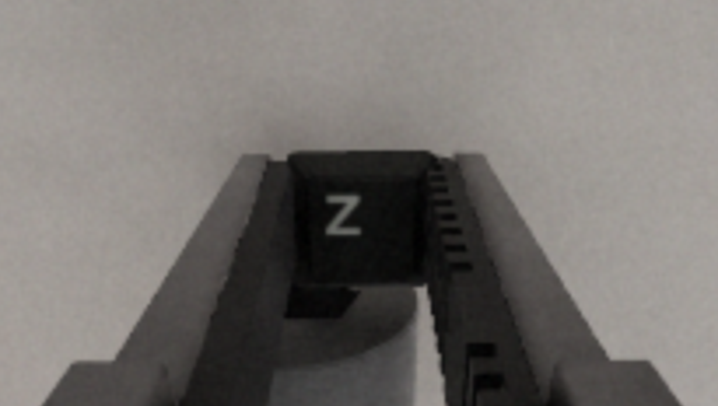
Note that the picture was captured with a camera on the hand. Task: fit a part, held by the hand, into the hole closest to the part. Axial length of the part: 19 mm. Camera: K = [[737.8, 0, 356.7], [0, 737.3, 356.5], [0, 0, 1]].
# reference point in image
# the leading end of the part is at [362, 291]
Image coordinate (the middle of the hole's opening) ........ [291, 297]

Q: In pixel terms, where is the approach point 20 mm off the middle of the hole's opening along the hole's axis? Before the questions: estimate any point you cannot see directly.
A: [283, 156]
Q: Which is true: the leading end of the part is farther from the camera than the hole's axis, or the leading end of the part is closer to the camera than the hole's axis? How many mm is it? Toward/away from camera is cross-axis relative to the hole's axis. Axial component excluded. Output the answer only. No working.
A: closer, 4.6 mm
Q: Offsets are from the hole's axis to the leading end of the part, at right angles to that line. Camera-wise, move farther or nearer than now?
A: Farther
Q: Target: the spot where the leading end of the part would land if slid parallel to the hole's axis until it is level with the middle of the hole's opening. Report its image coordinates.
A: [362, 311]
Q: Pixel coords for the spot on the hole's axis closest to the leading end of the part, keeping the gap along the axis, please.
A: [290, 278]
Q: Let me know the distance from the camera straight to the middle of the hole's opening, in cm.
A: 10.4 cm
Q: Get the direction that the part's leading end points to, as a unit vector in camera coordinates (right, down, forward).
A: [0.01, 0.84, 0.54]
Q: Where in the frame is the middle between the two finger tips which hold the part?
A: [362, 203]
